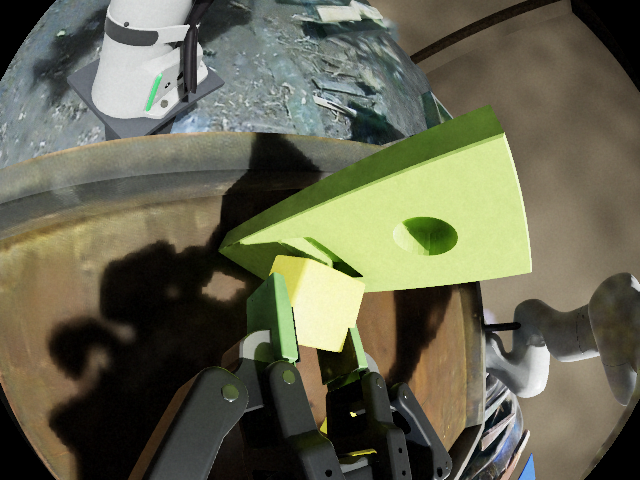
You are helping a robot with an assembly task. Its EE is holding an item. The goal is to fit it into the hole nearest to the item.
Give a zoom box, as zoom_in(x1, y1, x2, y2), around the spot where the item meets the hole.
zoom_in(250, 160, 430, 340)
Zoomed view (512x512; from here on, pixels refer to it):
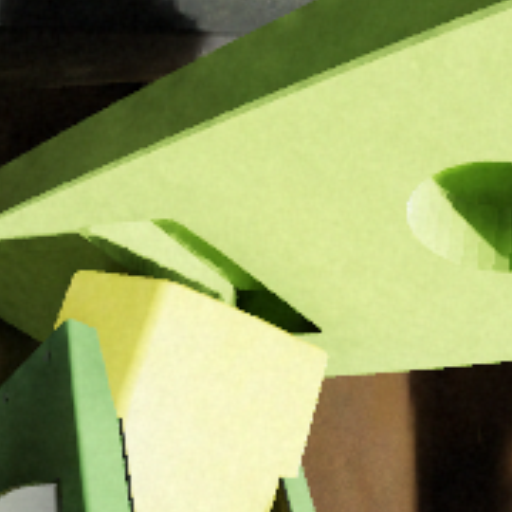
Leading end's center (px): x=205, y=310
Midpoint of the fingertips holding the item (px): x=146, y=396
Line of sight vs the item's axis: 79°
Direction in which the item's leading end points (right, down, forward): [0.27, -0.92, 0.30]
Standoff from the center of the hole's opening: 0.0052 m
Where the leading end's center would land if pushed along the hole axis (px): x=214, y=282
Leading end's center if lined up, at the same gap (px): x=191, y=311
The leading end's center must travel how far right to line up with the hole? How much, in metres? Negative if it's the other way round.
-0.0020
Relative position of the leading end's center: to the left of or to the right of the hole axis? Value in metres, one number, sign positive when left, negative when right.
-0.0020
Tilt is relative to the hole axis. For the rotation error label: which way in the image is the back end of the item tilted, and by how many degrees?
Right, 3°
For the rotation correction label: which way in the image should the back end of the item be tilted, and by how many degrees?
Left, 3°
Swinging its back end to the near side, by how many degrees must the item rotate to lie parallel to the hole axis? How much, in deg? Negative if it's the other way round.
12
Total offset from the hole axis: 0.0029 m
